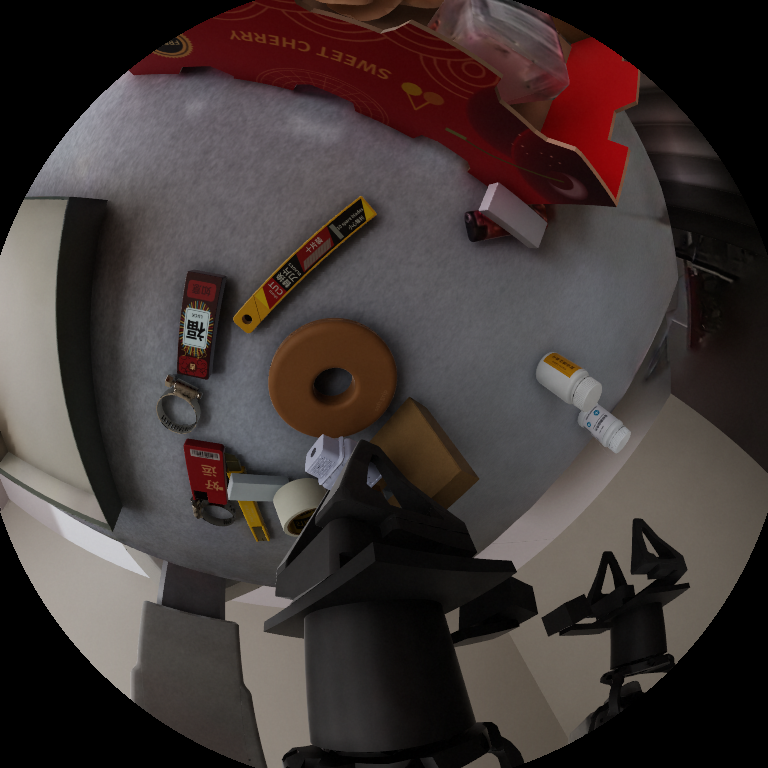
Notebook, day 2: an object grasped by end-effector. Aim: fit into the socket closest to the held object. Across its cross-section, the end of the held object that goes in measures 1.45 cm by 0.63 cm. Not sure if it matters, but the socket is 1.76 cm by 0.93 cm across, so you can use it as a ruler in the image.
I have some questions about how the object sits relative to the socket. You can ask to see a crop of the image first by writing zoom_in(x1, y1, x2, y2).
zoom_in(310, 410, 440, 540)
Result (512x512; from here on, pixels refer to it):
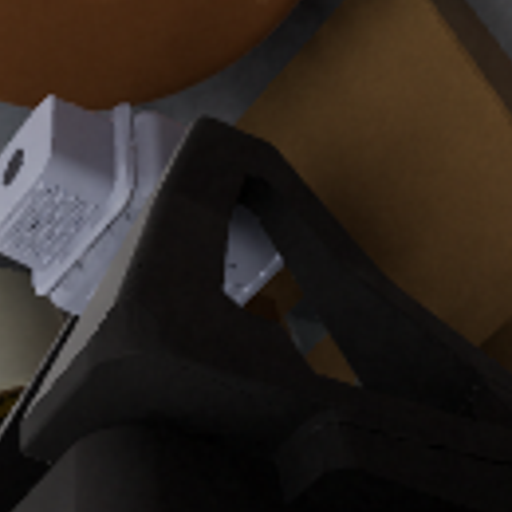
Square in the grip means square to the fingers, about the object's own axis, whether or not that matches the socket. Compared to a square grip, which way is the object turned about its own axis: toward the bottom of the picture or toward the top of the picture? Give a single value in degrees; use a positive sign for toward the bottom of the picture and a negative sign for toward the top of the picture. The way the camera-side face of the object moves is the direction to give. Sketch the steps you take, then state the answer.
Across its leading end, its midline runs from [273, 317] to [326, 267]
Square in the fingers, that would run from [273, 317] to [326, 266]
So it's rolled about 1° toward the bottom of the picture
So: 1
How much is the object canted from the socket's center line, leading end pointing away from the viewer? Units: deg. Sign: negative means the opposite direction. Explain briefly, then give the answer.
If it were straight, the object would be seen about 50° from end-on
It's seen about 57° from end-on
Its back end leans 57 - 50 = 7° away from the viewer, so its leading end points toward the viewer
So: -7
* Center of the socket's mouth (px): [328, 302]
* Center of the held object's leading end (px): [299, 292]
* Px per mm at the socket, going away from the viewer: 3.8
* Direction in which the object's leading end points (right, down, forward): [0.78, 0.49, 0.39]
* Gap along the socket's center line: 6.4 mm
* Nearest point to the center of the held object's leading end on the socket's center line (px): [301, 292]
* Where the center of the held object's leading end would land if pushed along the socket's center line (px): [326, 302]
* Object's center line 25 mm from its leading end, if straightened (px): [183, 249]
